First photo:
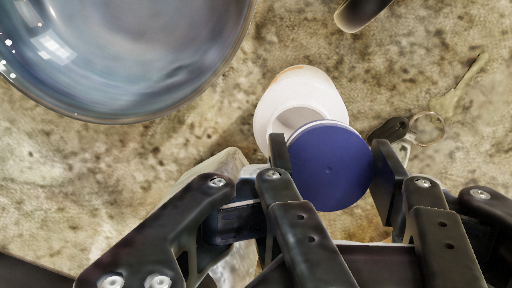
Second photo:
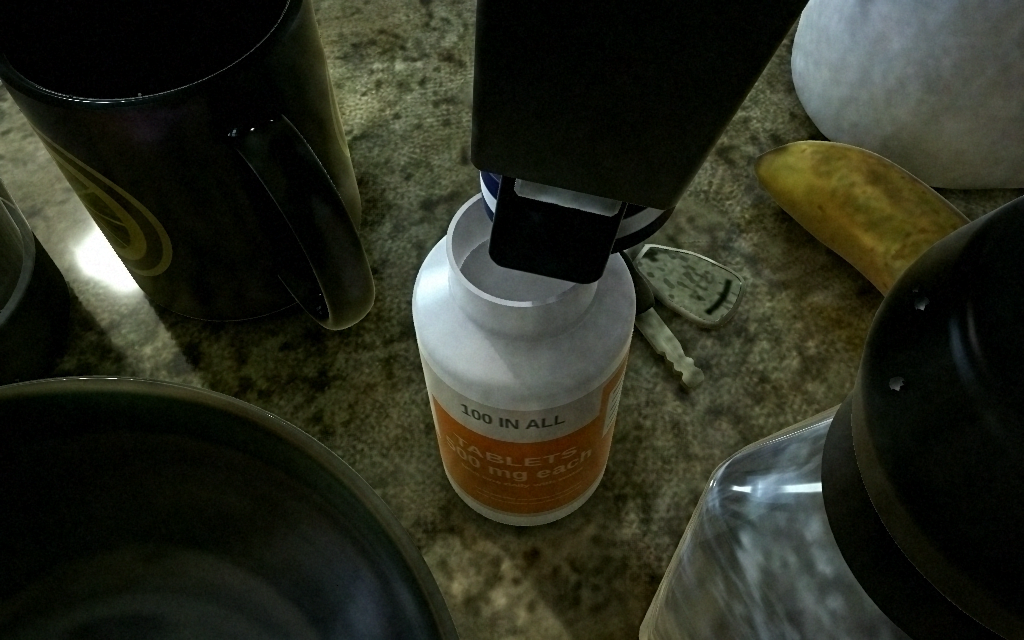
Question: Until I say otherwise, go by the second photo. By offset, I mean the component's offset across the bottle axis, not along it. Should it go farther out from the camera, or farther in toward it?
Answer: Farther in toward the camera, 10.6 mm.

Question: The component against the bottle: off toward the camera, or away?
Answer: away

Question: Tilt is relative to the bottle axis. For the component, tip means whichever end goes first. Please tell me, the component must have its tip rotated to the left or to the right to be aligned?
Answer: To the left.

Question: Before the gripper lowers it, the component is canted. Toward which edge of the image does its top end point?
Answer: Left

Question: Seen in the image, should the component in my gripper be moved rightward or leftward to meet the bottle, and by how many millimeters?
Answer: Leftward, 11.0 mm

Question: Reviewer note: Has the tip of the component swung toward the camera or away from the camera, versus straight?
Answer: The tip has swung 6.1° toward the camera.

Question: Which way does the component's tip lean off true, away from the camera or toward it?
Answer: Toward
